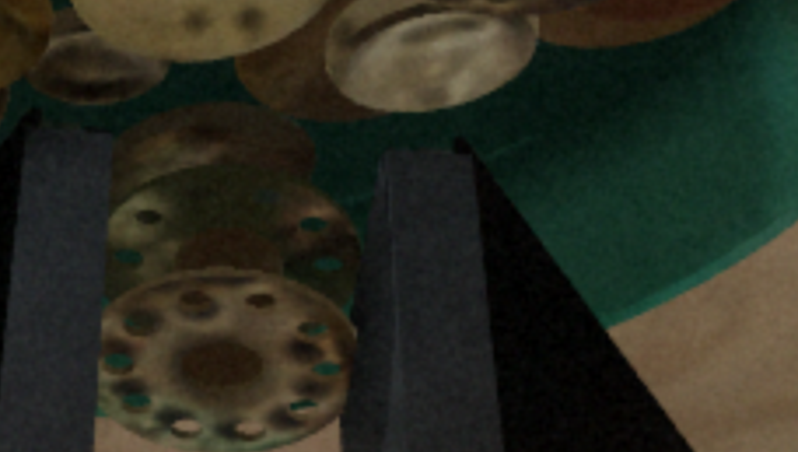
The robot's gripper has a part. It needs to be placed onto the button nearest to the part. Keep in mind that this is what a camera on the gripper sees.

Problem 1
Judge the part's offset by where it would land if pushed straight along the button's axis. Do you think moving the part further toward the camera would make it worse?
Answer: Yes

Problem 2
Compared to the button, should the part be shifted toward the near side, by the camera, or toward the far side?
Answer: Toward the far side, 1.8 mm.

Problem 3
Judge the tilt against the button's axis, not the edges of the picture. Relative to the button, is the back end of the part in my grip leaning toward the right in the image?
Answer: No

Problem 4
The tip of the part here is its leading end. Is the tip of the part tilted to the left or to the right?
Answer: The tip is tilted to the right.

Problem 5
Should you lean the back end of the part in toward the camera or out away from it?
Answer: away

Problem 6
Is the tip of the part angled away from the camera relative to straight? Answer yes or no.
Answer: yes
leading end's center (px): (228, 256)
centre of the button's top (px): (208, 183)
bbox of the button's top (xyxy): [97, 121, 316, 241]
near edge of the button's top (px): (199, 122)
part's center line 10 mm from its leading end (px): (228, 355)
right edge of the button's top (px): (319, 166)
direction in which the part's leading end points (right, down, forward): [-0.02, -0.64, 0.77]
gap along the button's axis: 7.9 mm
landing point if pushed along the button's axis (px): (215, 170)
